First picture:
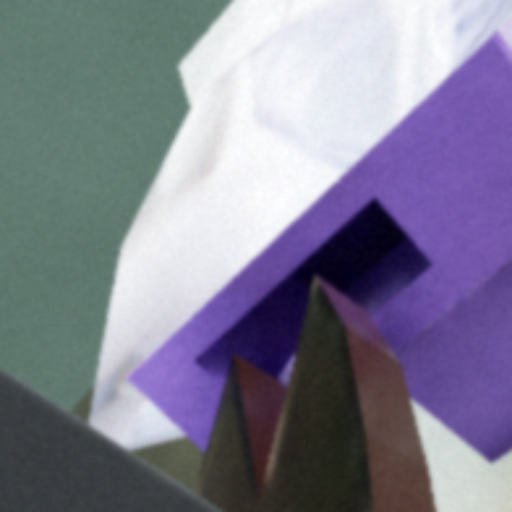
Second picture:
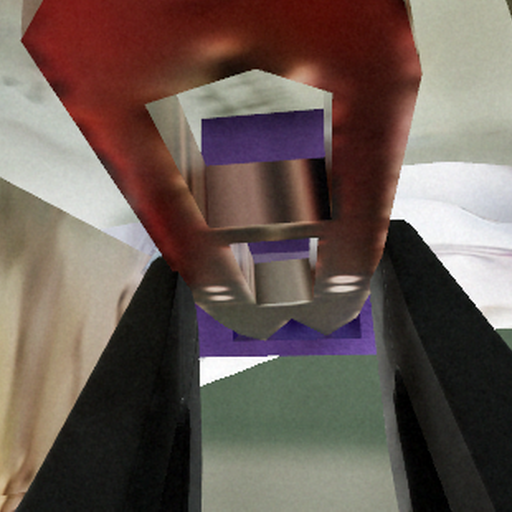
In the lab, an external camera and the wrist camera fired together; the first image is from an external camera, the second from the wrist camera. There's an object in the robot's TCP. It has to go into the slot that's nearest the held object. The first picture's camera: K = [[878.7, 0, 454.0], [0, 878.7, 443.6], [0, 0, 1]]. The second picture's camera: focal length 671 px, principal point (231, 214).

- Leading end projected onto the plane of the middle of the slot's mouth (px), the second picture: (295, 318)
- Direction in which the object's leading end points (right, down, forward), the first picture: [-0.10, -0.73, 0.68]
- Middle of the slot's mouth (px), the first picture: (308, 314)
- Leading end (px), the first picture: (300, 330)
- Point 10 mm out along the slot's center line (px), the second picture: (289, 332)
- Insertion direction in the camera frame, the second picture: [0.18, -0.06, 0.98]
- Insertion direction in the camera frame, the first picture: [0.09, -0.46, 0.88]
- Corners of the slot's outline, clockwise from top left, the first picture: (193, 360), (374, 197), (433, 264), (251, 416)
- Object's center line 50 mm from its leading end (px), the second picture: (278, 246)
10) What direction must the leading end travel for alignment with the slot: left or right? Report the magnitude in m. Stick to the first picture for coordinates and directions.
Left, 0.0001 m
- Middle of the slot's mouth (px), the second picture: (294, 319)
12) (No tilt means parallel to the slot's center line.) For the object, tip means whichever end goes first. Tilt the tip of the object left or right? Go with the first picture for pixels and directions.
Right
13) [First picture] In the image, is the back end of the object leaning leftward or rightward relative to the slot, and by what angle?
Rightward, 11°
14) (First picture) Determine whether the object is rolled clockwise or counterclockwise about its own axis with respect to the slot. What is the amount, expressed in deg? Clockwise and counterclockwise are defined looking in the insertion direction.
Counterclockwise, 3°
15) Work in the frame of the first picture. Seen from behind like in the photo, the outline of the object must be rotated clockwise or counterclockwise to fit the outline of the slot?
clockwise
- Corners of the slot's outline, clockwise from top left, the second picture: (230, 301), (359, 297), (361, 338), (233, 341)
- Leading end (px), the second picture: (293, 322)
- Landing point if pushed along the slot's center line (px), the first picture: (309, 316)
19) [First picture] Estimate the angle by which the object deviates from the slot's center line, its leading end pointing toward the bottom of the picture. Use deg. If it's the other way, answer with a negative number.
-19
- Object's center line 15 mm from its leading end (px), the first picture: (296, 455)
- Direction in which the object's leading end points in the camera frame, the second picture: [0.12, 0.32, 0.94]
